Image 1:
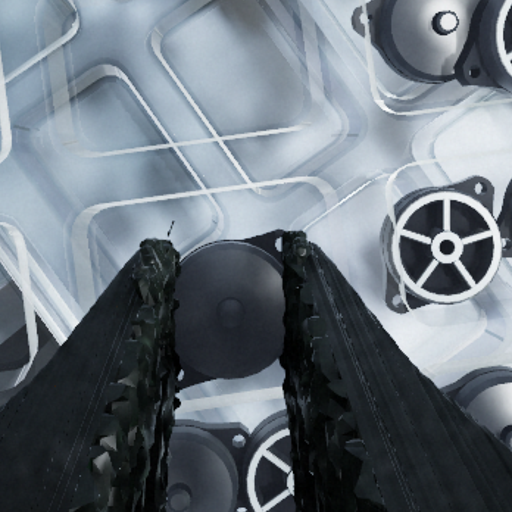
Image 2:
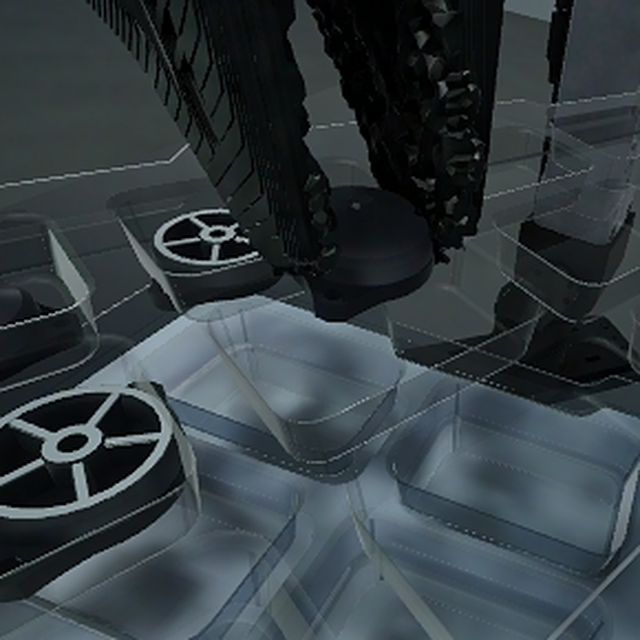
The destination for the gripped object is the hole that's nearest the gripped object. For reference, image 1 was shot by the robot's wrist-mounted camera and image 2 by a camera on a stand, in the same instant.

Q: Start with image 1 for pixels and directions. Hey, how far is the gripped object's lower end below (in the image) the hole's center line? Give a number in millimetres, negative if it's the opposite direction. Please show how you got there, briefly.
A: Leading end at [229, 306], hole at [213, 275]
Gap along the axis ≈ 6.6 mm
Pushed straight in, it lands at [229, 298]
Its miss has a component of 22.9 px down in the image
Scale that way ≈ 6.59 px/mm
Offset = 22.9 / 6.59 = 3.5 mm
Answer: 3.5

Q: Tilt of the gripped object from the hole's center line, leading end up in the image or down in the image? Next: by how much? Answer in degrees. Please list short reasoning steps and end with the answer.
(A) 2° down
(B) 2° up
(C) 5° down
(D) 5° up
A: Leading end at [229, 306]
10 mm back along its center line: [230, 314]
If it were straight, that would be at [231, 321]
The difference has a component of 6.4 px up in the image
At about 7.76 px/mm, that's 6.4 / 7.76 = 0.8 mm
Its tail end leans asin(0.8 / 10) = 5° that way, so its leading end points down in the image
Answer: C
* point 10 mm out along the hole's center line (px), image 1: [212, 286]
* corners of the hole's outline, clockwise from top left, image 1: [63, 207], [337, 170], [360, 342], [86, 382]
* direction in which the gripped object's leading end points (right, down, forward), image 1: [-0.04, 0.10, 0.99]
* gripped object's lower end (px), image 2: [361, 256]
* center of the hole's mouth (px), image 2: [390, 305]
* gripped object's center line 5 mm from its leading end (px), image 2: [362, 225]
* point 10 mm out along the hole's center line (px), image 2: [390, 244]
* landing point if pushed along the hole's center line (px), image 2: [363, 296]

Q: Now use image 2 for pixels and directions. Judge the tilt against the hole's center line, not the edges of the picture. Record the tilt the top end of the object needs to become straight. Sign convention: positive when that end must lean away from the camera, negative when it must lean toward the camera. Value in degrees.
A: 4°

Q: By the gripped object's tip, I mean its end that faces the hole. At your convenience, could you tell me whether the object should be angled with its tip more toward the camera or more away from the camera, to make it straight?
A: Toward
